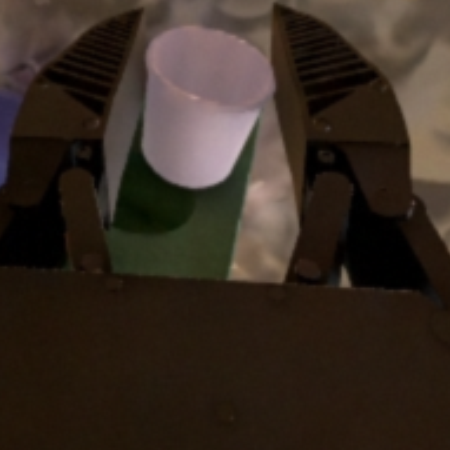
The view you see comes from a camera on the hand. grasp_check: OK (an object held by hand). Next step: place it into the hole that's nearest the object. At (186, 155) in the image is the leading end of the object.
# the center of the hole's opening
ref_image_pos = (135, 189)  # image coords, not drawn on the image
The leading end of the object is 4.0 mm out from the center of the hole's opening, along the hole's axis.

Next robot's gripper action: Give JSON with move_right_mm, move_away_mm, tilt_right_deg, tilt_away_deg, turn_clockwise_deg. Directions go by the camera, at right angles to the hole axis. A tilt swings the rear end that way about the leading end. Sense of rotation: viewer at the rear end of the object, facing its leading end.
{"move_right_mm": -12.9, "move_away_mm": -18.7, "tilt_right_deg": 0, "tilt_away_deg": 8, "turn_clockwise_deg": 0}
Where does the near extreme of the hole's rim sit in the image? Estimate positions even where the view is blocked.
(122, 230)
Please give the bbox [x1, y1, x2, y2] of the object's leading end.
[142, 124, 230, 190]
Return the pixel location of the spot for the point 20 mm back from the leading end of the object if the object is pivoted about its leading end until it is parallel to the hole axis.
(200, 103)
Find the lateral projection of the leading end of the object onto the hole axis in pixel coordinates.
(138, 178)
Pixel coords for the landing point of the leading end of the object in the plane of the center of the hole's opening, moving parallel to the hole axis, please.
(183, 165)
